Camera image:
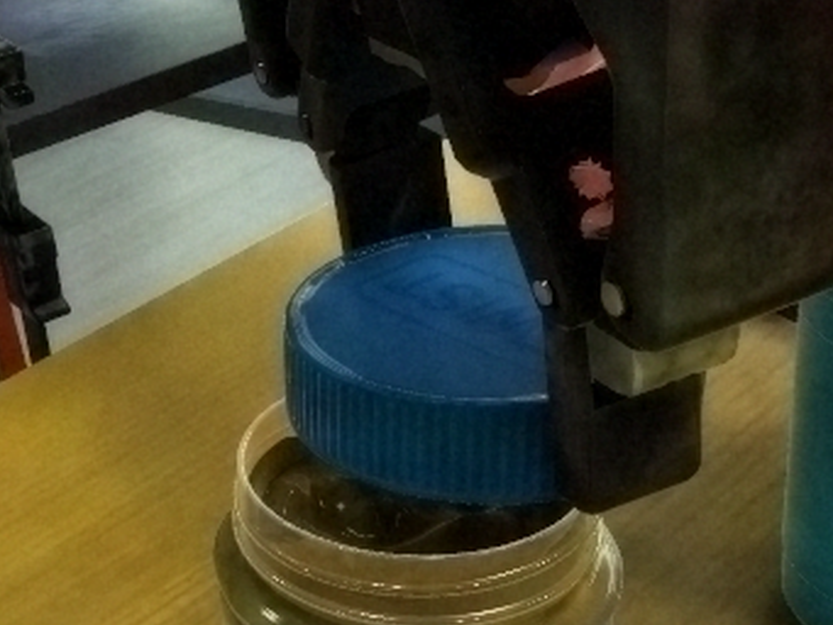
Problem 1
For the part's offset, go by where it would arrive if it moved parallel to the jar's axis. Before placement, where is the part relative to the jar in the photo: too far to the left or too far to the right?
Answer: It's too far to the right.

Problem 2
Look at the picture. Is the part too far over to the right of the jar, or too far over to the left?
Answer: right

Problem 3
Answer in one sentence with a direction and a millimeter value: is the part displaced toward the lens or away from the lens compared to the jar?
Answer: It is displaced 13.8 mm away from the lens.

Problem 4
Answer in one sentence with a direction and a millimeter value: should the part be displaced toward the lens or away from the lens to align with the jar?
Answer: It should be displaced 13.8 mm toward the lens.
